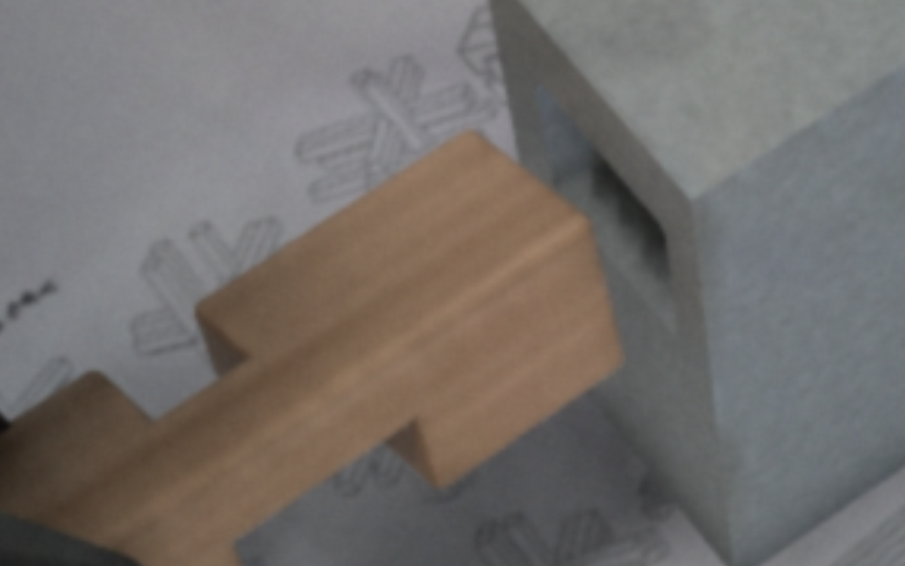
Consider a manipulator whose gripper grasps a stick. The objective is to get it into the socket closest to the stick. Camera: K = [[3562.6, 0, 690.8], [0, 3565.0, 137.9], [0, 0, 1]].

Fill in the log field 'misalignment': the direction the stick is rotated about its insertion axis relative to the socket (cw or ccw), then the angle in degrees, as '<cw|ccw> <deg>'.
ccw 16

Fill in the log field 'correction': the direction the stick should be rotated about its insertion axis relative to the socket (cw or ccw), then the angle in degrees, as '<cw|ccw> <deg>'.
cw 16

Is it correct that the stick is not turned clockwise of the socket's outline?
Yes

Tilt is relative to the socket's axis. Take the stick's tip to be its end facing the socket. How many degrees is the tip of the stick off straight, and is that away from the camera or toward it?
7°, away from the camera

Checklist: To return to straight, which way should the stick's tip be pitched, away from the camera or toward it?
The tip should be pitched 7° toward the camera.

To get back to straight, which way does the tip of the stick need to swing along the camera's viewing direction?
Toward the camera
